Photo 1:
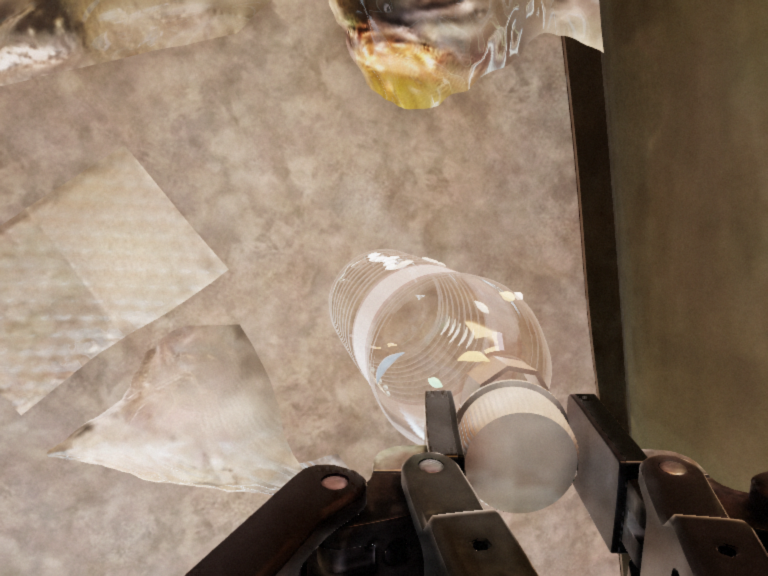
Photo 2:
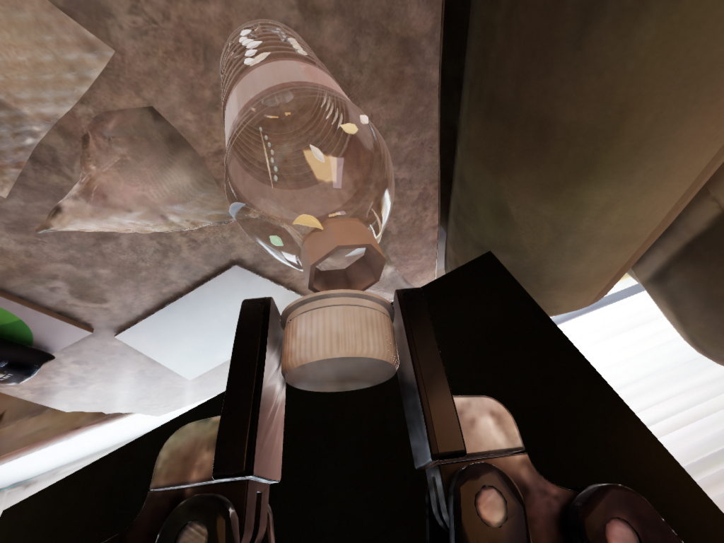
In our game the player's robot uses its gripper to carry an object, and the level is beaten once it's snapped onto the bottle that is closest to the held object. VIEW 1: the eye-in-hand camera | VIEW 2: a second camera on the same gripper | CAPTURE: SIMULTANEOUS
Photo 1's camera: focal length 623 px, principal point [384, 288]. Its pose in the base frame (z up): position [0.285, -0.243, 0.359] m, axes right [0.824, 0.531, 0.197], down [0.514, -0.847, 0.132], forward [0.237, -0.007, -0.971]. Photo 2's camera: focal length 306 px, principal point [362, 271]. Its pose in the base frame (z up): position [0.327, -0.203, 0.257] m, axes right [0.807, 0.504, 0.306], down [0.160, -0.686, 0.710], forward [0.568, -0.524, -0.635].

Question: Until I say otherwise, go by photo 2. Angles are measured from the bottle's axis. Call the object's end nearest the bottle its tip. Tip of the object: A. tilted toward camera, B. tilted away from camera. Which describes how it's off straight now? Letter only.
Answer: A
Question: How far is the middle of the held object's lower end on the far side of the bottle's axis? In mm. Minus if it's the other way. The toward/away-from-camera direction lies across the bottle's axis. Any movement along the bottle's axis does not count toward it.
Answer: 2
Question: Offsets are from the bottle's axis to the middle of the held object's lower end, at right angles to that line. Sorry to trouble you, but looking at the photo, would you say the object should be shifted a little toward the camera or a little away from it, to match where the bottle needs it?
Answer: toward
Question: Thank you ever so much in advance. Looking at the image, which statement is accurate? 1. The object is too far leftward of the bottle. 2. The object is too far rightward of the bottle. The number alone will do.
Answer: 1
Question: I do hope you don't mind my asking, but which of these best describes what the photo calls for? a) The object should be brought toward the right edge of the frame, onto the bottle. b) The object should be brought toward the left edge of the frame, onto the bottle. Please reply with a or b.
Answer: a
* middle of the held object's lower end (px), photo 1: [509, 433]
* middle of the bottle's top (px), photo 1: [513, 406]
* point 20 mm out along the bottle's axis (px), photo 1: [545, 432]
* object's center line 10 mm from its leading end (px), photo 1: [516, 452]
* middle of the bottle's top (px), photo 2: [347, 274]
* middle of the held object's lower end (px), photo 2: [338, 318]
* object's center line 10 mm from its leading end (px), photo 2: [340, 354]
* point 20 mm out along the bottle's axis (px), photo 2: [369, 330]
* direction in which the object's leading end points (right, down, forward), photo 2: [-0.09, -0.81, 0.58]
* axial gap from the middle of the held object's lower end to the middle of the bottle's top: 12 mm
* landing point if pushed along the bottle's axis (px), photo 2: [328, 285]
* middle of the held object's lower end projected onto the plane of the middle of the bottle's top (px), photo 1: [492, 417]
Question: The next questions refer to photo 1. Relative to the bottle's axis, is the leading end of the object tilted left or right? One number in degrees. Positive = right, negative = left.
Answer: 13
